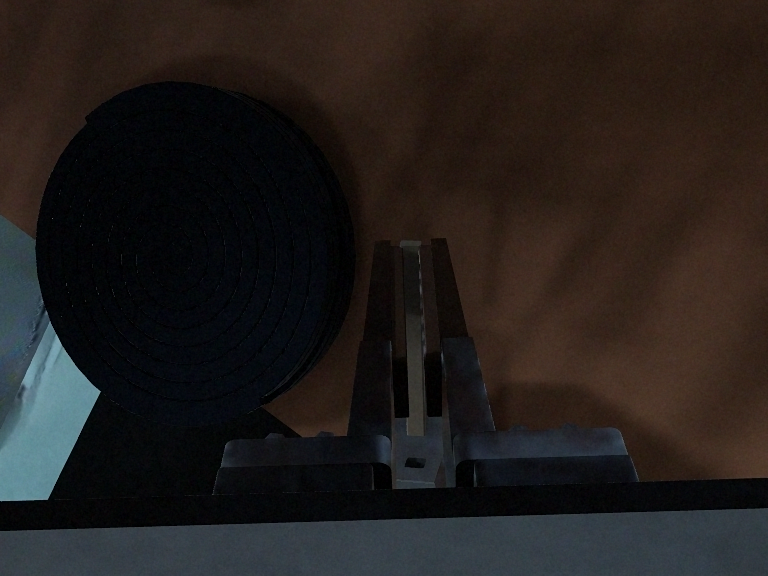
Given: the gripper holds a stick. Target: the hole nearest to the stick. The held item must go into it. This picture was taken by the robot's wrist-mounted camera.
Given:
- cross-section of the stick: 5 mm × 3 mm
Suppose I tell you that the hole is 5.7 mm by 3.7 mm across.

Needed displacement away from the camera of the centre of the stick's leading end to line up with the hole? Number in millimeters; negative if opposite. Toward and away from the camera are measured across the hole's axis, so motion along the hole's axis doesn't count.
-1.8
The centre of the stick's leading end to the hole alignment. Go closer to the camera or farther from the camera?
closer
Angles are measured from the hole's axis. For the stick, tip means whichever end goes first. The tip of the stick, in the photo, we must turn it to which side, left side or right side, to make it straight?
right
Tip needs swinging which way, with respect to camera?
Away from the camera.
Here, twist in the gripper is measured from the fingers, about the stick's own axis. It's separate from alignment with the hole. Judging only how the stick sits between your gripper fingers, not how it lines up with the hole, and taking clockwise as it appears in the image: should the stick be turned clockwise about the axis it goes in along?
No
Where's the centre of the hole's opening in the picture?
(415, 462)
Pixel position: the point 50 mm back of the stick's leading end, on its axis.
(411, 267)
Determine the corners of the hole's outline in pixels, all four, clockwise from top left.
(407, 457), (427, 458), (423, 468), (403, 467)
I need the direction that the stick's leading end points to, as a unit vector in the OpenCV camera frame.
[0.04, 0.89, 0.46]
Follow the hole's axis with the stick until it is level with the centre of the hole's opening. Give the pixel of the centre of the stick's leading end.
(422, 456)
